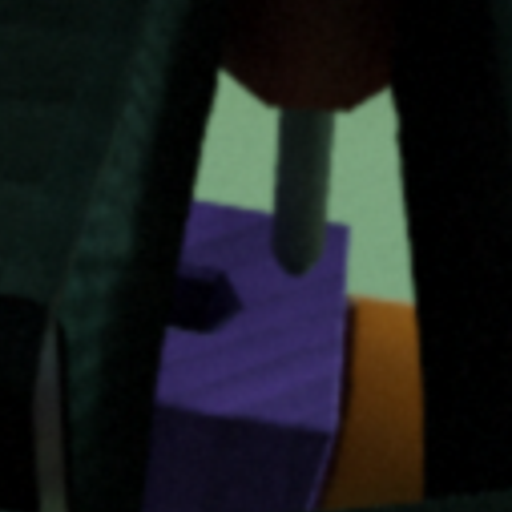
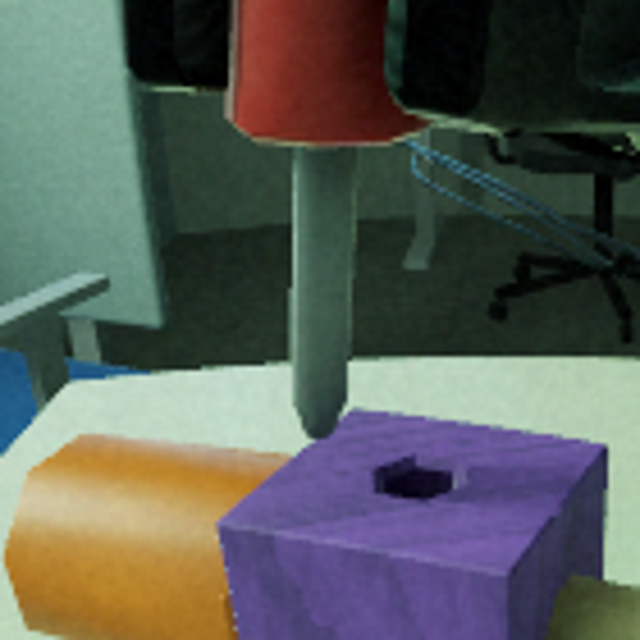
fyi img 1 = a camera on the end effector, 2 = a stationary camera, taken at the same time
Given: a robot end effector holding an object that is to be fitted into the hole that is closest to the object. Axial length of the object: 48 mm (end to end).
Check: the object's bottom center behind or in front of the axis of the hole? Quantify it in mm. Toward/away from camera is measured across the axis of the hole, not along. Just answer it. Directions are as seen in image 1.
behind, 2.5 mm
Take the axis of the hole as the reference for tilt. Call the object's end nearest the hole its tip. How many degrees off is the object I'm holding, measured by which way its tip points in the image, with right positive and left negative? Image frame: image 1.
6.6°
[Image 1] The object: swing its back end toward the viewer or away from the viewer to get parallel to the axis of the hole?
away
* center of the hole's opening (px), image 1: (190, 297)
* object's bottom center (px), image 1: (296, 268)
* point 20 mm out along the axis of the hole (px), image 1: (226, 127)
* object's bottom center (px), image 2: (318, 435)
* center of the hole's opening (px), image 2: (419, 476)
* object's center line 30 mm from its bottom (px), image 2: (333, 48)
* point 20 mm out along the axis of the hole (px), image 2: (405, 228)
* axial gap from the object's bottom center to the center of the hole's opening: 3.5 mm
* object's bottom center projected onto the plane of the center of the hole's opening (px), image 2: (323, 475)
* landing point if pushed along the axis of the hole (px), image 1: (288, 295)
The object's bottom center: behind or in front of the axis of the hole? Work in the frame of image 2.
behind
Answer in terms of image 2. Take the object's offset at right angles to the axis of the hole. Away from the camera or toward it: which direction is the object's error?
Away from the camera.
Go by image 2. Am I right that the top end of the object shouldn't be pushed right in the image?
Yes
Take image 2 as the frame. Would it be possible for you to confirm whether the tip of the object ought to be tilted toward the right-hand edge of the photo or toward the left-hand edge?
It ought to be tilted toward the right-hand edge.
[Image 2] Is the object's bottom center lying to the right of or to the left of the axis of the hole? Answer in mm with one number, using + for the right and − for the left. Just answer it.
-7.5
